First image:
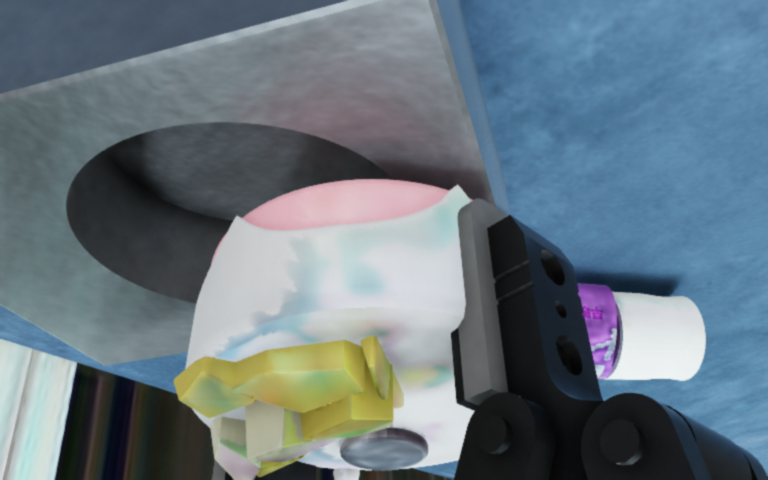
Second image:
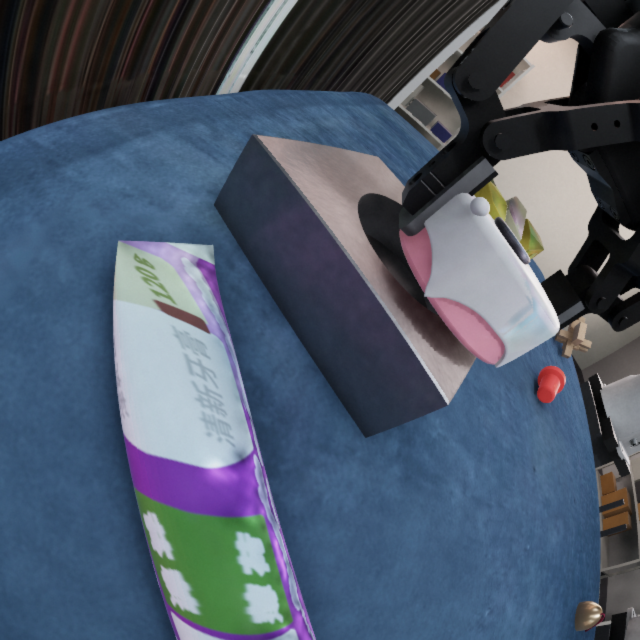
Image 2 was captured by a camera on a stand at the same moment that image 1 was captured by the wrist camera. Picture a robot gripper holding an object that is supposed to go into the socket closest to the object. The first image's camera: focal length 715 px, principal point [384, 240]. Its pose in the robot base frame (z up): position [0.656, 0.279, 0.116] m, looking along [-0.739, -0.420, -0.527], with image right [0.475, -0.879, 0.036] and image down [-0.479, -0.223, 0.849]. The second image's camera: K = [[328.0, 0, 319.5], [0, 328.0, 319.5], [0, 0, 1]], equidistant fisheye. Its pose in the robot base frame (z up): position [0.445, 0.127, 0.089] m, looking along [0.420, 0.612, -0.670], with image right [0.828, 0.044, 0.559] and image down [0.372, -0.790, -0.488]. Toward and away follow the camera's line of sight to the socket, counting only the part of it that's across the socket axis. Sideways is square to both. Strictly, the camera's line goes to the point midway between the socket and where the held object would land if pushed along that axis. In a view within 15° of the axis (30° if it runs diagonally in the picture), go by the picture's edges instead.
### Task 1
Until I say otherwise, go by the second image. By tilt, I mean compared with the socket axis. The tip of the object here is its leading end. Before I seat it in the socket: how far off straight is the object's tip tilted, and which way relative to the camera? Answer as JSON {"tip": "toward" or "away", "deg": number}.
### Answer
{"tip": "toward", "deg": 5}
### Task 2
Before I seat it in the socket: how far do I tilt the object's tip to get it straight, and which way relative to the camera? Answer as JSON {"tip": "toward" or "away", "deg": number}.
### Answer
{"tip": "away", "deg": 5}
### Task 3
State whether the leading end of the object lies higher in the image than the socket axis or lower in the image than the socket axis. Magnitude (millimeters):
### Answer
lower, 22.1 mm
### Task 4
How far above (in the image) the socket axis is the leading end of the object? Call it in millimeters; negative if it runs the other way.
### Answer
-22.1
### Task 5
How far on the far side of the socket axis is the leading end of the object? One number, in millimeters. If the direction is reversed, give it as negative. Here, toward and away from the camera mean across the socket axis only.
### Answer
-15.6
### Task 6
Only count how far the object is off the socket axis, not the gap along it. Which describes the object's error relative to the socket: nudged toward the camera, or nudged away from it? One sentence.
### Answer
It's nudged toward the camera.
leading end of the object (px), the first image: [372, 279]
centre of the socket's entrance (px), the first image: [247, 234]
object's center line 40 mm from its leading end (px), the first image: [372, 462]
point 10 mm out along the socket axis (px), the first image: [244, 276]
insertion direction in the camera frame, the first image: [-0.04, -0.85, 0.53]
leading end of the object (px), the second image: [453, 290]
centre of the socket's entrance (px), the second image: [419, 251]
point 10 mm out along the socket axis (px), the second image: [434, 238]
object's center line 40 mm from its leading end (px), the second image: [533, 232]
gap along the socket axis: 7.9 mm
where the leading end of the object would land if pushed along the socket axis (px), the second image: [439, 300]
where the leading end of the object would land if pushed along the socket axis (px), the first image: [371, 247]
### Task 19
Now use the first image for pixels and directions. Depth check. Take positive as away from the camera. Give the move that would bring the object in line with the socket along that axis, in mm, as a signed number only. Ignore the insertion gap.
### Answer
-4.4
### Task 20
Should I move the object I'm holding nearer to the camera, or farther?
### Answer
I should move it nearer.
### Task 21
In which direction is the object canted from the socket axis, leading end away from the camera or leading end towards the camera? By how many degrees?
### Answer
away, 5°
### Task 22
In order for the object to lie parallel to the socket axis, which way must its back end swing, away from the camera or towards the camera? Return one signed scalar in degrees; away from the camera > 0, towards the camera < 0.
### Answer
5
